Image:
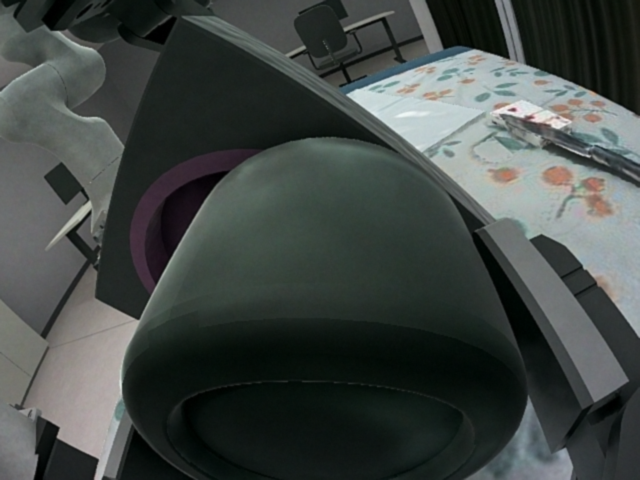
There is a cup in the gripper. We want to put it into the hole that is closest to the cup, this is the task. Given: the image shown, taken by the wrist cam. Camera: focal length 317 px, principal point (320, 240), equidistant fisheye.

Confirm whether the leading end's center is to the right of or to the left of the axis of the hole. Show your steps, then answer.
Leading end at (328, 285), hole at (257, 280)
Gap along the axis ≈ 13.6 mm
Pushed straight in, it lands at (327, 252)
Its miss has a component of 66.8 px to the right
Scale that way ≈ 3.2 px/mm
Offset = 66.8 / 3.2 = 20.9 mm
So: right
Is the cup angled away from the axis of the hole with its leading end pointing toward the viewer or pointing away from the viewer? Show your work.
If it were straight, the cup would be seen about 47° from end-on
It's seen about 35° from end-on
Its tail end leans 47 - 35 = 12° toward the viewer, so its leading end points away from the viewer
So: away
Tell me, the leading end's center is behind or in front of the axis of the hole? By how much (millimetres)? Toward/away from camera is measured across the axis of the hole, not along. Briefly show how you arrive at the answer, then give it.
Leading end at (328, 285), hole at (257, 280)
Gap along the axis ≈ 13.6 mm
Pushed straight in, it lands at (327, 252)
Its miss has a component of 34.4 px toward the viewer
Scale that way ≈ 2.32 px/mm
Offset = 34.4 / 2.32 = 14.8 mm
So: in front, 14.8 mm
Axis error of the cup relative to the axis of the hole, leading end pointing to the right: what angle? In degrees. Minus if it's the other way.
+4
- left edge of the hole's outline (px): (147, 267)
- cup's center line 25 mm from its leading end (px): (325, 355)
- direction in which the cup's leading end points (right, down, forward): [0.05, -0.46, 0.89]
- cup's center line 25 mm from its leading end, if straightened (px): (331, 368)
